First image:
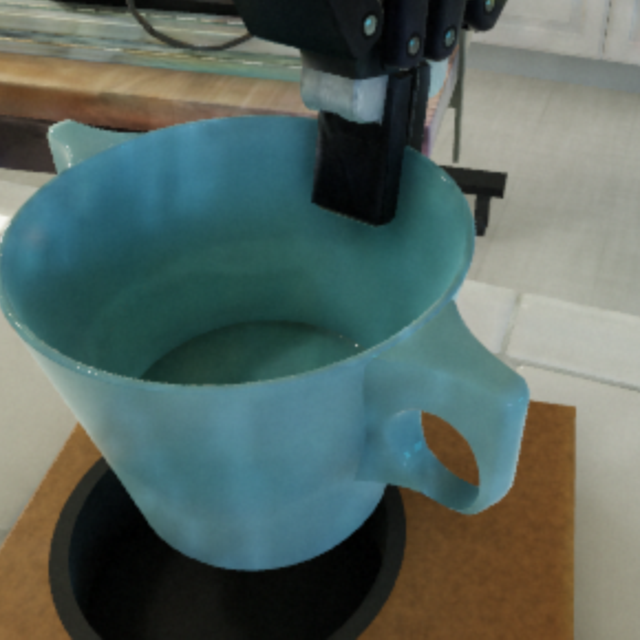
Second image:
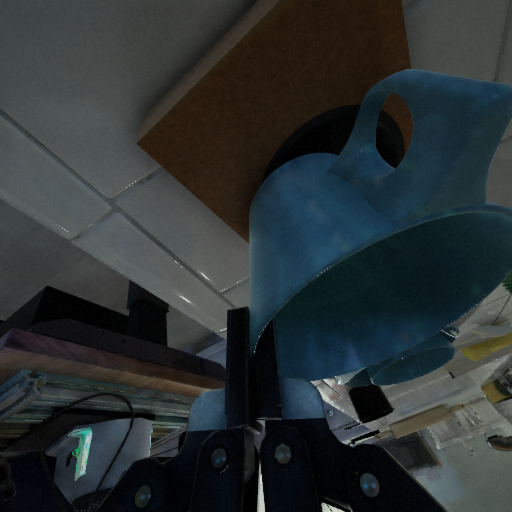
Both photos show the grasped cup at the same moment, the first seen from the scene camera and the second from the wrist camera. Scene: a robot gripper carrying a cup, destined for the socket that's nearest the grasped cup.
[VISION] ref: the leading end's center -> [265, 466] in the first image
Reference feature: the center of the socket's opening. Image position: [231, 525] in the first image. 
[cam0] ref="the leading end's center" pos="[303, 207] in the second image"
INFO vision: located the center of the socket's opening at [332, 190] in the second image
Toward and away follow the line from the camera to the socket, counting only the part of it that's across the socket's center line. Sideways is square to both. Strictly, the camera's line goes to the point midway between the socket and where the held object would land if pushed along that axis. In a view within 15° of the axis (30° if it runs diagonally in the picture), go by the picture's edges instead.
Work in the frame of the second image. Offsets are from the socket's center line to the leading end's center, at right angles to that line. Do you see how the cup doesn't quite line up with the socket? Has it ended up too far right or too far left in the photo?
It's ended up too far left.

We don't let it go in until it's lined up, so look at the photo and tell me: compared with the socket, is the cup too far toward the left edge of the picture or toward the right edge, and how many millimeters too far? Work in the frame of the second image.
Toward the left edge, 17.2 mm

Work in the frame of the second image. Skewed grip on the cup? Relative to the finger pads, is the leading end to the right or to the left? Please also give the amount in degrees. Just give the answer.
14° left
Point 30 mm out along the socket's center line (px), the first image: [220, 434]
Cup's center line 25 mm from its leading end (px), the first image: [257, 392]
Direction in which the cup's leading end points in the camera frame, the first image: [0.01, 0.84, 0.54]
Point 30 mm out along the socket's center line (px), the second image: [362, 223]
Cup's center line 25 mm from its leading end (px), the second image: [323, 236]
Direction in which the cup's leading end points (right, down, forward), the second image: [-0.26, -0.69, 0.68]
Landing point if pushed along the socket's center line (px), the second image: [302, 206]
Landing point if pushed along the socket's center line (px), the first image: [265, 469]

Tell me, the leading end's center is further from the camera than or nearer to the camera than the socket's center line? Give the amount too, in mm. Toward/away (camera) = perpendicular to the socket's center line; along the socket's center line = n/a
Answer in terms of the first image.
15.1 mm further

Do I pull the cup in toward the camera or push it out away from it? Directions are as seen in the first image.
Pull it in toward the camera, 15.1 mm.

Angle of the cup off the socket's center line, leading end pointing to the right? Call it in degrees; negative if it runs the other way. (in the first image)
1

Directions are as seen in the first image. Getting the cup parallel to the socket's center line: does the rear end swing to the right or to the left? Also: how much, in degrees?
1° right
